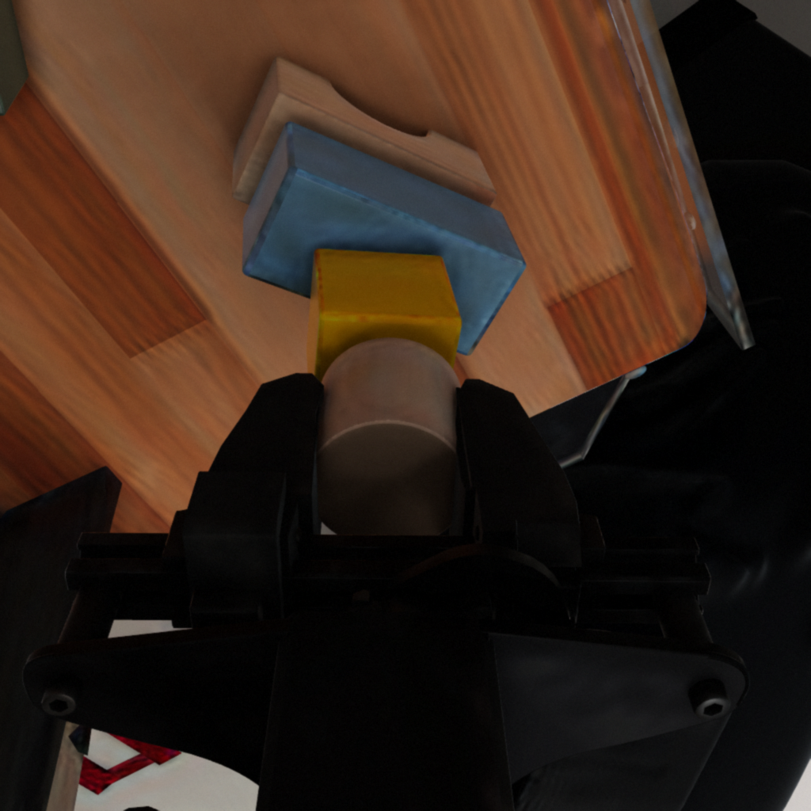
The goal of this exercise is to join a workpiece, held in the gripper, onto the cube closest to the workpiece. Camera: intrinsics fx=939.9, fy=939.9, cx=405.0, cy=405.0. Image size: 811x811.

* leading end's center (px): (390, 398)
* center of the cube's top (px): (384, 374)
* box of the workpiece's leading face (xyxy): [319, 335, 461, 455]
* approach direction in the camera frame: [-0.12, -0.60, 0.79]
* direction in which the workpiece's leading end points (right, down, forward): [-0.01, -0.55, 0.84]
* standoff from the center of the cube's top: 0.0081 m
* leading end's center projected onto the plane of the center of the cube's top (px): (386, 375)
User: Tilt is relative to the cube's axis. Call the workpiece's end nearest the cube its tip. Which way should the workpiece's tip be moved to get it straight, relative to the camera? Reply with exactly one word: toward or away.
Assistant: toward
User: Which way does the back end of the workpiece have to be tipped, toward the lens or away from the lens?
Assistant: Away from the lens
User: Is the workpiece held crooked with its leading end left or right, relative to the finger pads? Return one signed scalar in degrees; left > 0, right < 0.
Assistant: 0
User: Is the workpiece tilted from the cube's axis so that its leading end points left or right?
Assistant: right
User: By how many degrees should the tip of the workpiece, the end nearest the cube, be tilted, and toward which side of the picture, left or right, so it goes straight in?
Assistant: 6° to the left
